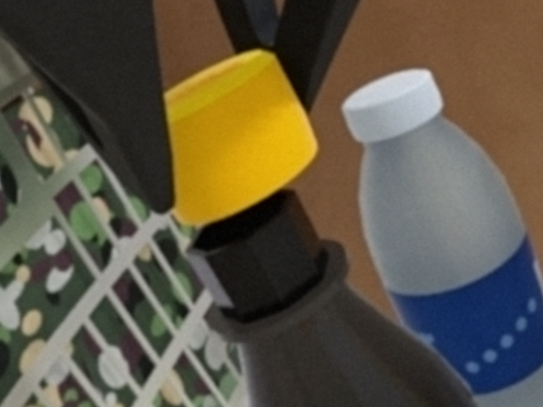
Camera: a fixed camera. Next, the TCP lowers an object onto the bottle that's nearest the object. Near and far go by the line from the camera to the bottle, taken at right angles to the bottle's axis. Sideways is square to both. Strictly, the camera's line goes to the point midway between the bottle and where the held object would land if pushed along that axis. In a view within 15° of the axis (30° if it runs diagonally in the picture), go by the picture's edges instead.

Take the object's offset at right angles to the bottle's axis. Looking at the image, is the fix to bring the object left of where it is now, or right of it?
The fix is to bring it left.
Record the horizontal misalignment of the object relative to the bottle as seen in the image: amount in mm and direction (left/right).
4.5 mm right
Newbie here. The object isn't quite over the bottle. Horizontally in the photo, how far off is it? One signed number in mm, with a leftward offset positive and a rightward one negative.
-4.5 mm
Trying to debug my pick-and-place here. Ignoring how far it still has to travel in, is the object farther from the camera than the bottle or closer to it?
Closer
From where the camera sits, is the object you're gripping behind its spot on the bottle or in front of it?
In front
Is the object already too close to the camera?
Yes
